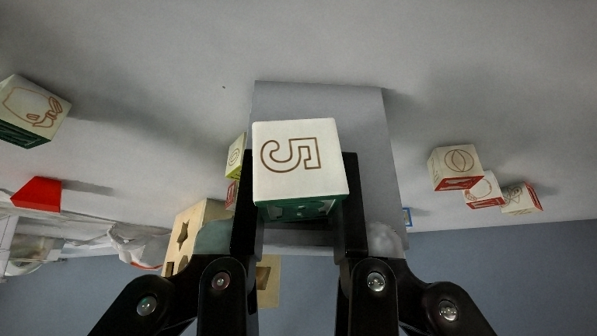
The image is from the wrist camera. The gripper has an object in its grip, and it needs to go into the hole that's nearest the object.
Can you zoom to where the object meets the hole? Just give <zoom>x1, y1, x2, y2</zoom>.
<zoom>220, 160, 380, 320</zoom>
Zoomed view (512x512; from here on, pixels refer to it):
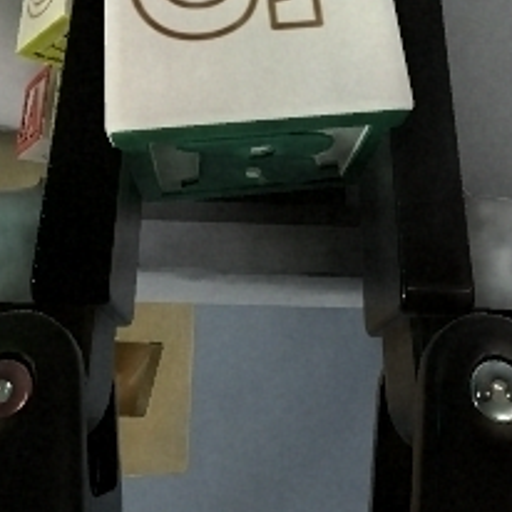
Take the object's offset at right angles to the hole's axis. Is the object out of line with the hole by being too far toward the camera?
Yes
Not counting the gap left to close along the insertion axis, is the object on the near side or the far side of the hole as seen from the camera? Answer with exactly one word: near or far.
near
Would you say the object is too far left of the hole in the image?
Yes
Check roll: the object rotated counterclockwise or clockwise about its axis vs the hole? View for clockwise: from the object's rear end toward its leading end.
counterclockwise
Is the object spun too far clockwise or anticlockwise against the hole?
anticlockwise
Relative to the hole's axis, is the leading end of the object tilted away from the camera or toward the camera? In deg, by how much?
away, 1°
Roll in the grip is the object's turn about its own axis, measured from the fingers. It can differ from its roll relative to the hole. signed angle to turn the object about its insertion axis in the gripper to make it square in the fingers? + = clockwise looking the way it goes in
+7°
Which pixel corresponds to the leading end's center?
[241, 88]
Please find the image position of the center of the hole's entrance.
[253, 97]
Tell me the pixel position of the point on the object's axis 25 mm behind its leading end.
[246, 6]
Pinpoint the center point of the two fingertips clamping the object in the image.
[255, 8]
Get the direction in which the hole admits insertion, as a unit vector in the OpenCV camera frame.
[-0.05, 0.44, 0.89]
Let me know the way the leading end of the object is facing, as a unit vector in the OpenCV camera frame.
[-0.03, 0.44, 0.90]
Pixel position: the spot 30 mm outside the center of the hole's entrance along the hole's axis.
[266, 0]
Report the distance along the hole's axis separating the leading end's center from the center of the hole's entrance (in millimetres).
5.3 mm
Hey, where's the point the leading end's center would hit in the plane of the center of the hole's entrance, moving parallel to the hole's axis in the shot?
[239, 101]
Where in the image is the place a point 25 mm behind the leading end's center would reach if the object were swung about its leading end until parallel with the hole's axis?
[249, 5]
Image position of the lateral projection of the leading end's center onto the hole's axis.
[254, 83]
